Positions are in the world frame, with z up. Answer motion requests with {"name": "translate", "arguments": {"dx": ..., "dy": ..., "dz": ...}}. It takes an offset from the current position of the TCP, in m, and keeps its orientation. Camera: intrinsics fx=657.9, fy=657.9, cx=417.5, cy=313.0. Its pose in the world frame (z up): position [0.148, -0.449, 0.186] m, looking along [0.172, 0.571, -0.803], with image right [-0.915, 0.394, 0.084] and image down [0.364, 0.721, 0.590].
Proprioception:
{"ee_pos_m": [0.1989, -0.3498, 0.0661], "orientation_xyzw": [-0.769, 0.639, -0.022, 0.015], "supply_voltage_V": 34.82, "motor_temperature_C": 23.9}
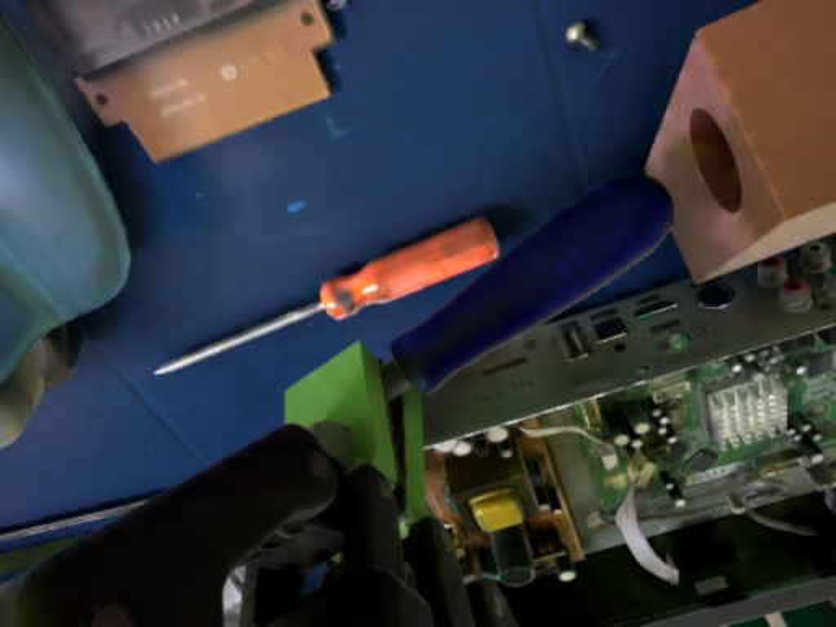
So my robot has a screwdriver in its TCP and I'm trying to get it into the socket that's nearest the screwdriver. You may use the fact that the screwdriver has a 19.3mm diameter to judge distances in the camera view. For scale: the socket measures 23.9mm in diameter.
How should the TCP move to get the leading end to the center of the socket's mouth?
{"name": "translate", "arguments": {"dx": -0.0120, "dy": -0.0015, "dz": -0.0010}}
